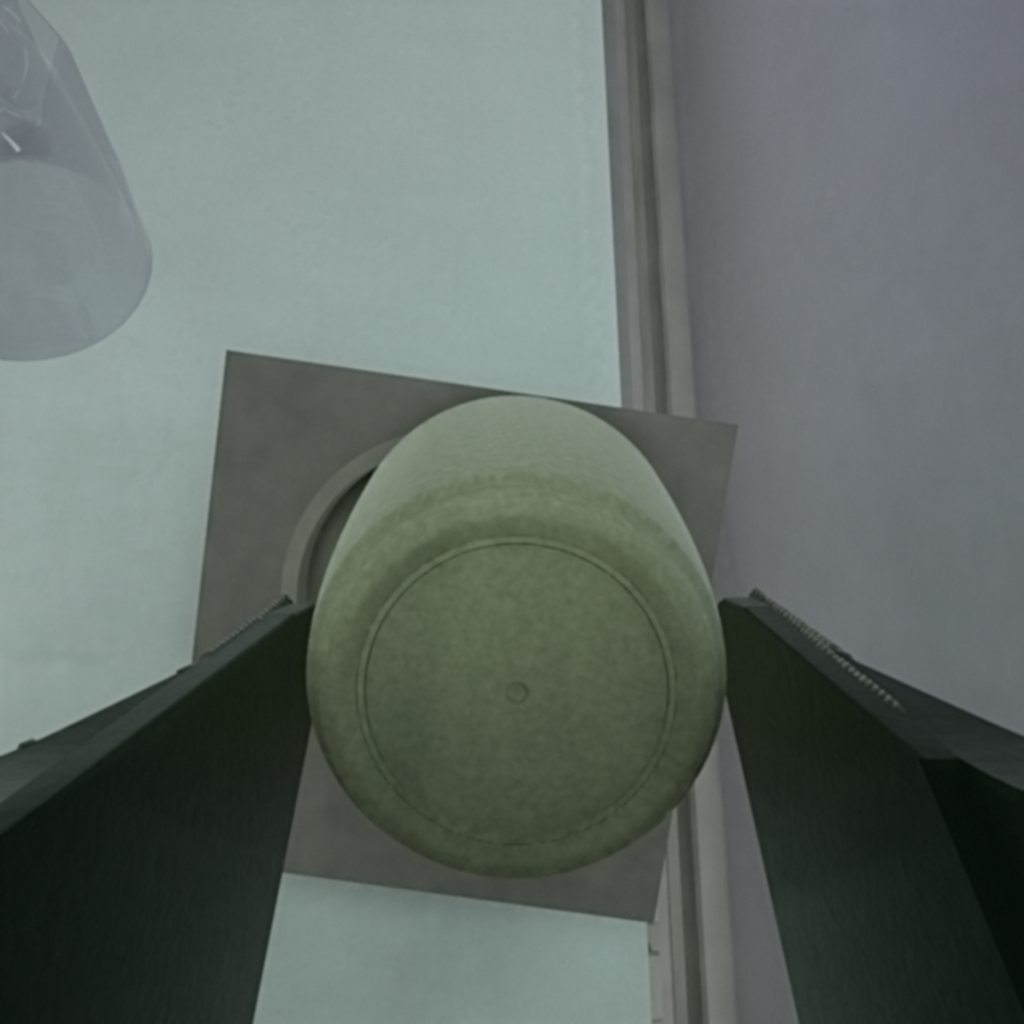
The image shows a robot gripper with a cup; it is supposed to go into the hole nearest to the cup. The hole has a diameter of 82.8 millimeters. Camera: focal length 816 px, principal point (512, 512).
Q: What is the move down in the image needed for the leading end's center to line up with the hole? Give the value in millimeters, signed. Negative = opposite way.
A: 12
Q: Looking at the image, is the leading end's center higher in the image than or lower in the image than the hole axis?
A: Higher
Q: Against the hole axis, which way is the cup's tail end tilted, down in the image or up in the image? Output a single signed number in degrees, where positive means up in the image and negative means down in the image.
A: -1.6
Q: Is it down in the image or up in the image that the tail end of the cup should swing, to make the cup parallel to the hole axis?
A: Up
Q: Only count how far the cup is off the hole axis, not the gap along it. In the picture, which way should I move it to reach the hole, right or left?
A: left
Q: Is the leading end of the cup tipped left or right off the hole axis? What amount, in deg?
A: Right, 0.2°
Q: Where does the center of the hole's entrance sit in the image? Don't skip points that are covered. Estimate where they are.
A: (453, 601)
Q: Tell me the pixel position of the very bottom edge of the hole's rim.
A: (454, 753)
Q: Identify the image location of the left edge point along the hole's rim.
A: (296, 601)
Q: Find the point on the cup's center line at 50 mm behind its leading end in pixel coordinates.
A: (515, 610)
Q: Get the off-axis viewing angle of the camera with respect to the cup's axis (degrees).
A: 10.5°
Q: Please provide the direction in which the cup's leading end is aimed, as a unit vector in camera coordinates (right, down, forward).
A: [0.00, -0.12, 0.99]
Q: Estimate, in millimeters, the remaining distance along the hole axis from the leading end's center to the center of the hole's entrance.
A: Unclear when looking along the axis: probably 3 to 25 mm. A side view would settle it.
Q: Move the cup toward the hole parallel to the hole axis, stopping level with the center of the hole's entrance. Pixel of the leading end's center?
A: (514, 555)
